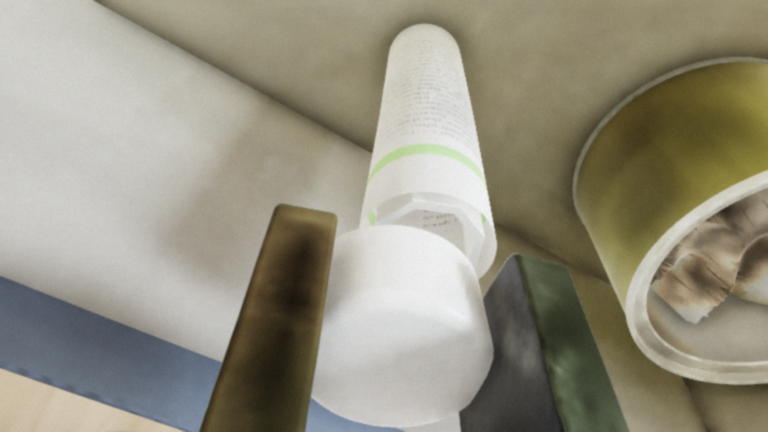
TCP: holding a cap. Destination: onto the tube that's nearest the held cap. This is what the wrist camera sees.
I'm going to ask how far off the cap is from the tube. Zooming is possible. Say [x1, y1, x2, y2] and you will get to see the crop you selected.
[140, 32, 540, 432]
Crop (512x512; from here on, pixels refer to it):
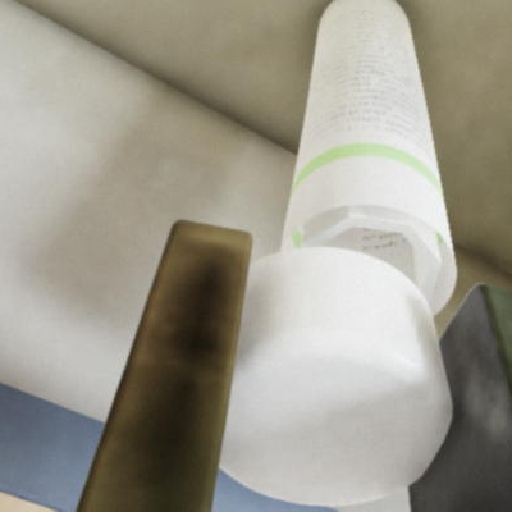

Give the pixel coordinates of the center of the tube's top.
[366, 276]

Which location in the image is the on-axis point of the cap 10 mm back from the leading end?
[323, 404]

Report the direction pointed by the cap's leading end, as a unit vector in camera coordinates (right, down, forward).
[0.01, -0.55, 0.84]

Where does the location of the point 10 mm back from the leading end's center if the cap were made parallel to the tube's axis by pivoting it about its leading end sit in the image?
[318, 408]

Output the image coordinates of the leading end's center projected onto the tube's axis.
[368, 358]

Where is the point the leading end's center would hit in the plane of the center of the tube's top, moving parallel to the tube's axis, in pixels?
[327, 254]

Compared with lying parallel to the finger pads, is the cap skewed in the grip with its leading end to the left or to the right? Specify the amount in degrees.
right, 1°

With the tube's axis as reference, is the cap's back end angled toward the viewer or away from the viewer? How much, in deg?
toward, 4°

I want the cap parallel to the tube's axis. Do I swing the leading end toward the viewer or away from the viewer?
toward

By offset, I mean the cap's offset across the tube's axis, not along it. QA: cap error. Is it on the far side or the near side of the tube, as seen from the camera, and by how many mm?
Near side, 3.6 mm

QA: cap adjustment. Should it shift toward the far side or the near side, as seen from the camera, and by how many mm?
Far side, 3.6 mm

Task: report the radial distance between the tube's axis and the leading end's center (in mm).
6.3 mm

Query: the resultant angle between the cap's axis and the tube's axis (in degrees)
5°
